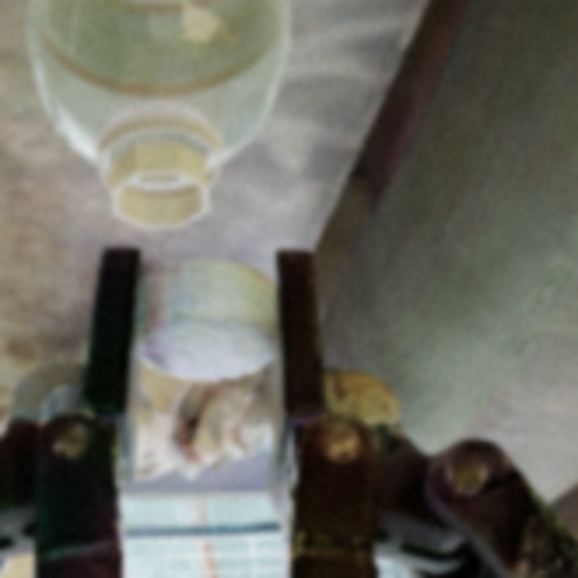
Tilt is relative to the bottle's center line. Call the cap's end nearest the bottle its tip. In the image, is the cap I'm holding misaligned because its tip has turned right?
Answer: Yes
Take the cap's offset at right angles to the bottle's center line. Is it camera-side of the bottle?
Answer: Yes.
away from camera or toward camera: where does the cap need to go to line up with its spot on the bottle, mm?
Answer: away from camera, 10 mm
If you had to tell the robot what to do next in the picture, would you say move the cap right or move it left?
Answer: I'd say move it left.
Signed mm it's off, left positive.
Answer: -8 mm
